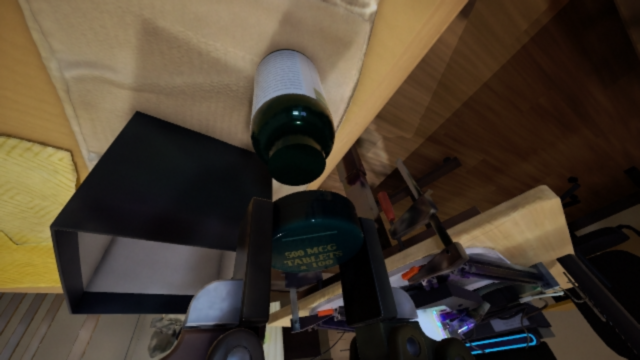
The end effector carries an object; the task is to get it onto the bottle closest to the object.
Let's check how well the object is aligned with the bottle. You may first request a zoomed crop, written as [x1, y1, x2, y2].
[220, 90, 420, 290]
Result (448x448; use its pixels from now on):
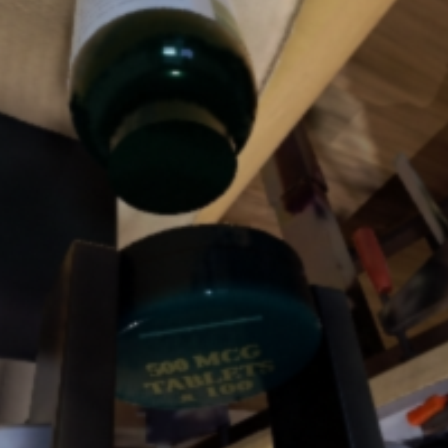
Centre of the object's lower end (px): (198, 292)
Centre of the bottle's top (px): (173, 171)
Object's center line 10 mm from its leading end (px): (205, 341)
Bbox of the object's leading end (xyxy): [88, 221, 303, 345]
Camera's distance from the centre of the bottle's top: 12.0 cm
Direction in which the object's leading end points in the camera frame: [-0.14, -0.72, 0.68]
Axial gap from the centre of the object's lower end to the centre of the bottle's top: 35.0 mm
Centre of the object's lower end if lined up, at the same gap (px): (187, 300)
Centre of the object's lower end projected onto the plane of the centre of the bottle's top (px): (182, 164)
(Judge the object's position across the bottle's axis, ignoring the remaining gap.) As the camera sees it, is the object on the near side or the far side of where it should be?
the near side
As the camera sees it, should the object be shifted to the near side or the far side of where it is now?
the far side
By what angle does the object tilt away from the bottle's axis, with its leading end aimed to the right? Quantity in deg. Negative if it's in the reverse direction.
0
